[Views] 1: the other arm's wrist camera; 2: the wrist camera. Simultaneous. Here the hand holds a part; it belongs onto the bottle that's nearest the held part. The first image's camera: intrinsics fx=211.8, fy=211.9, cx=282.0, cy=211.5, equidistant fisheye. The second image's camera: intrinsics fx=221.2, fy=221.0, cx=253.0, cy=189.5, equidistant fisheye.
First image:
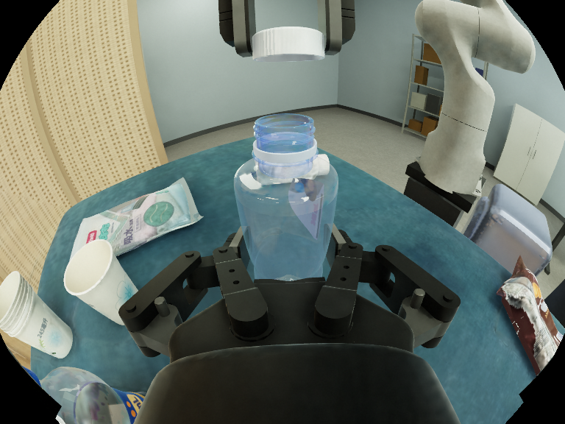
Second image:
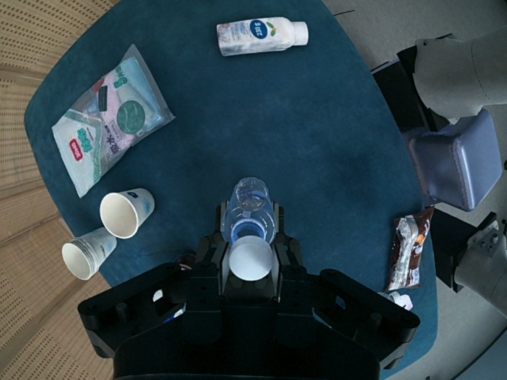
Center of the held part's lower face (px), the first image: (288, 58)
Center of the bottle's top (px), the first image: (284, 119)
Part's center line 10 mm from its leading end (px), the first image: (287, 38)
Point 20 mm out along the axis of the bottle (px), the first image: (282, 78)
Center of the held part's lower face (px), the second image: (250, 255)
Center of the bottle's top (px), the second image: (247, 241)
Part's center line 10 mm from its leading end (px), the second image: (250, 261)
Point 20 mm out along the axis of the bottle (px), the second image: (247, 252)
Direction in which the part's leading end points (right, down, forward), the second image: [0.01, -0.14, 0.99]
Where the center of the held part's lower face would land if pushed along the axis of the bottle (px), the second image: (251, 238)
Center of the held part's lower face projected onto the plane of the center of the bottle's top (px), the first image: (290, 118)
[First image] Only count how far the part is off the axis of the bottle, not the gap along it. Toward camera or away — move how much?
3 mm toward the camera.
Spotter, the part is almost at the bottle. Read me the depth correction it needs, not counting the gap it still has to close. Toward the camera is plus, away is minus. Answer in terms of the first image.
+3 mm
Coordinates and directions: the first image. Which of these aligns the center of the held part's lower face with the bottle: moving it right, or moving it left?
Left
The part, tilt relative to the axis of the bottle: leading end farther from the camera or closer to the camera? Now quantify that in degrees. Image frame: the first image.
Closer, 4°
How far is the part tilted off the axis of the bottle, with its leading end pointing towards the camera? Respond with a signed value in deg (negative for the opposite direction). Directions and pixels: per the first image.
+4
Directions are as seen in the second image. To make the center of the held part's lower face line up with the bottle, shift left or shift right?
Left
